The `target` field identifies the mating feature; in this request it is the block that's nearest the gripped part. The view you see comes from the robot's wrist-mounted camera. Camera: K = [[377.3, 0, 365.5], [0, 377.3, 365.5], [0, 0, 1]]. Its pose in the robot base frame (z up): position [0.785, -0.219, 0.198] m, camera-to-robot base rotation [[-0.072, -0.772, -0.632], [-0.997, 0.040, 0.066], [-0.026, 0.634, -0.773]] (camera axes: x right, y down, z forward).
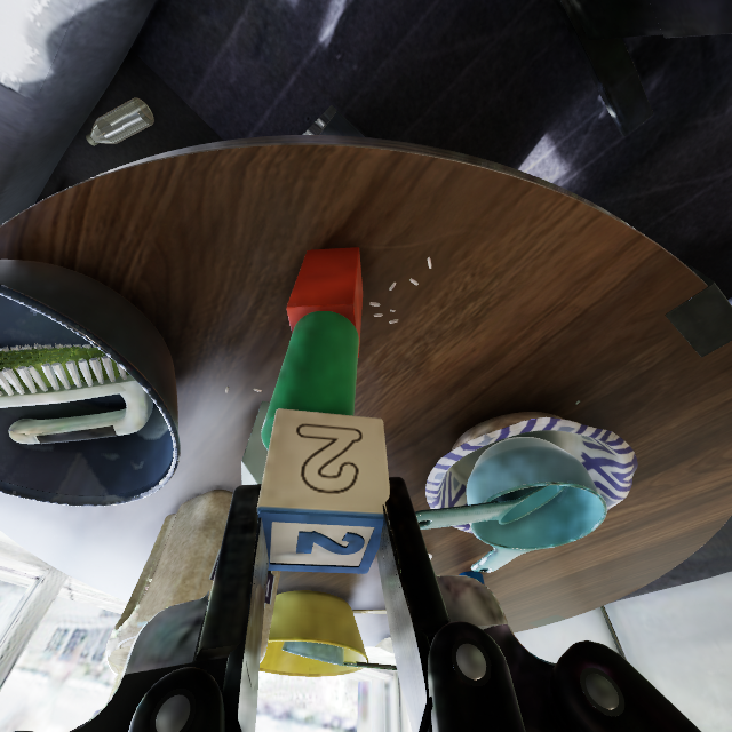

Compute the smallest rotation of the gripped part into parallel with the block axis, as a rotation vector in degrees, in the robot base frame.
[-4, 1, 0]
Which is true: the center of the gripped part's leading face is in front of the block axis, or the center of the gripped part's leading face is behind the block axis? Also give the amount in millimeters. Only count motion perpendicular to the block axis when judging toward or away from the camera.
3.2 mm in front
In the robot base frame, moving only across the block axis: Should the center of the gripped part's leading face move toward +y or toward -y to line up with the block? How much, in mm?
6.5 mm +y
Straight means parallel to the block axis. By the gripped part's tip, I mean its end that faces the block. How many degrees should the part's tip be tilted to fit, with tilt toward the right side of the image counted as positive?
4°
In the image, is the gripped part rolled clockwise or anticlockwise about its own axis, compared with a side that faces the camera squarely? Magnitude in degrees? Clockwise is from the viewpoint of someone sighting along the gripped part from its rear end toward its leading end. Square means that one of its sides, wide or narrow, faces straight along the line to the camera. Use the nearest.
5° clockwise
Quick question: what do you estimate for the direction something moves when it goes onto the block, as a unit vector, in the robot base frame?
[0.00, 0.00, -1.00]
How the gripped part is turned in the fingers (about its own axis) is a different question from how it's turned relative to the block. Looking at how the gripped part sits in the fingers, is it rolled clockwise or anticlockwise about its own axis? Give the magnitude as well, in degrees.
6° clockwise
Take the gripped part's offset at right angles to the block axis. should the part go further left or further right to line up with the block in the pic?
further left
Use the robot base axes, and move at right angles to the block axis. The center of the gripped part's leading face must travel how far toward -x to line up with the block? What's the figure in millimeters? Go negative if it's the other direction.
1.6
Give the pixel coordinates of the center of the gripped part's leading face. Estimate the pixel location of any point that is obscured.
(324, 445)
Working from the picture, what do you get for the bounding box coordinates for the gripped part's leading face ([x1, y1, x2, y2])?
[273, 406, 383, 477]
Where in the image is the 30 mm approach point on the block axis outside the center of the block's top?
(288, 536)
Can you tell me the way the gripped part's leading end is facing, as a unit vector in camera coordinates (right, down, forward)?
[-0.04, -0.64, 0.77]
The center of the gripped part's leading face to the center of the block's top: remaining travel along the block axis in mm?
2.4 mm
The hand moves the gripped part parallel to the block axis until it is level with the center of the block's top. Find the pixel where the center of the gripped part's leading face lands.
(325, 439)
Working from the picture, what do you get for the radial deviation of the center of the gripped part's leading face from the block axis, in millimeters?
6.7
